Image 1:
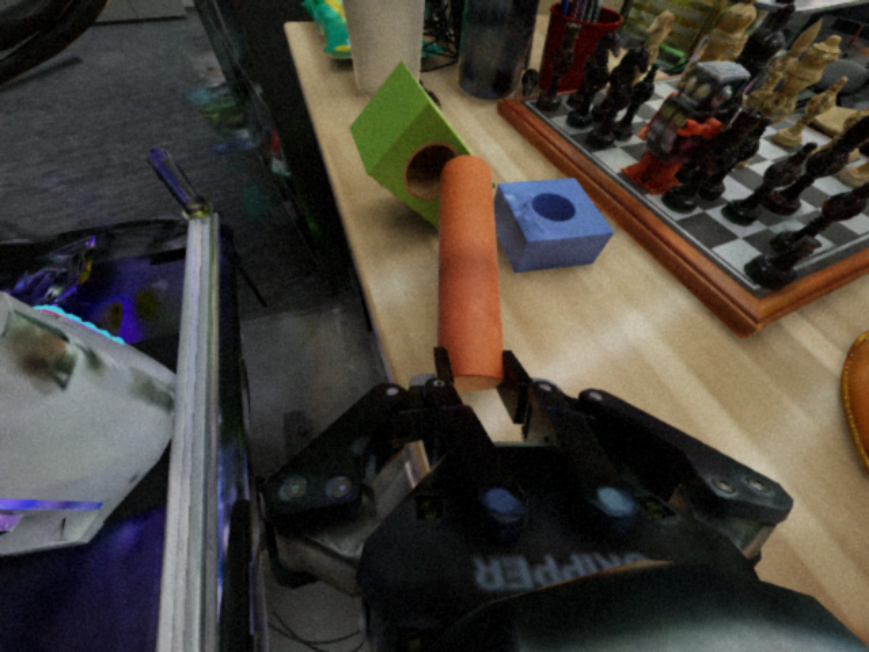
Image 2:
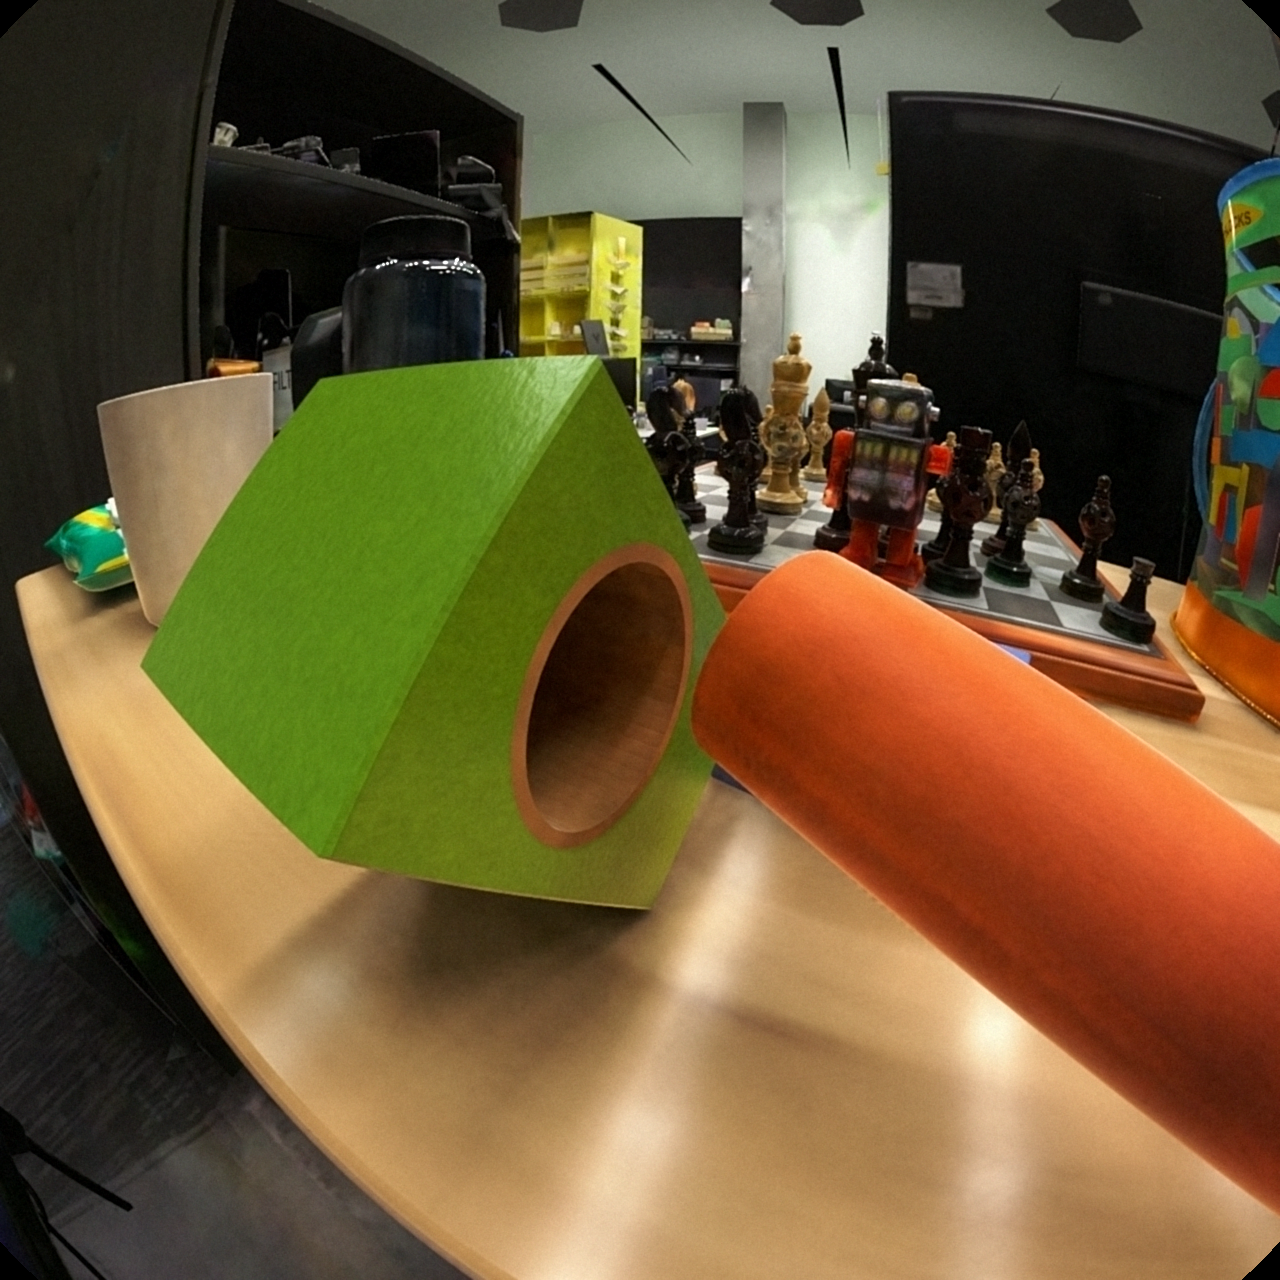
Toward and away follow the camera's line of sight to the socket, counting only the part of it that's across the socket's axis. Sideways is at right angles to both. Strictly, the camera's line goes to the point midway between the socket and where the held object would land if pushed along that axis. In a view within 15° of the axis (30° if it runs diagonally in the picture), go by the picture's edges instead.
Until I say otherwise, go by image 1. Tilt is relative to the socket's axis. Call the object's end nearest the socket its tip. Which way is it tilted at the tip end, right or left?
right
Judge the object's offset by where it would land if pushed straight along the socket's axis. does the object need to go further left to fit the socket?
yes
